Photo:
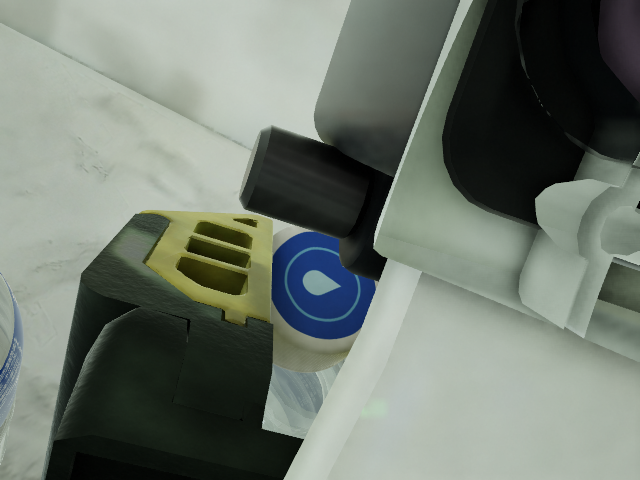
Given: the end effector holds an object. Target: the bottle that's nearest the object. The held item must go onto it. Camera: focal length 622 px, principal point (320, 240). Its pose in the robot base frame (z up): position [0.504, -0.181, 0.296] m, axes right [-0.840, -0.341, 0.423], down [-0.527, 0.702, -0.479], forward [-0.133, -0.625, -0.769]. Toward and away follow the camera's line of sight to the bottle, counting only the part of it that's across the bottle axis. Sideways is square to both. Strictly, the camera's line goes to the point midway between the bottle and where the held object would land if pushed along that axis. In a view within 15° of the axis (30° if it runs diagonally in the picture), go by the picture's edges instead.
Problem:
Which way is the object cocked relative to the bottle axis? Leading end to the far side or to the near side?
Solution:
Far side
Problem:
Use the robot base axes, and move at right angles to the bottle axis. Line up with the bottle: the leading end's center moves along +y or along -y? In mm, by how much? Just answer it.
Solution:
9 mm +y
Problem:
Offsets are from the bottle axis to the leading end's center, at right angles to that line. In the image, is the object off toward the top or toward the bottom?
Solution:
Top
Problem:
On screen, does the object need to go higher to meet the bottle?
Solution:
No
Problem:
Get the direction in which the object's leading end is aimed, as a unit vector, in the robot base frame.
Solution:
[-0.05, -0.11, -0.99]
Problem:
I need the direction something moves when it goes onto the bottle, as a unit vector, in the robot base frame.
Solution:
[0.00, 0.00, -1.00]
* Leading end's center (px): (300, 307)
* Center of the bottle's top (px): (319, 364)
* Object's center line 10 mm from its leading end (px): (314, 292)
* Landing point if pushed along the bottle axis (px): (294, 313)
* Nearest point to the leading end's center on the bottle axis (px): (325, 359)
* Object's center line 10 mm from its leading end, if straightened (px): (318, 289)
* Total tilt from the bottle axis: 7.2 degrees
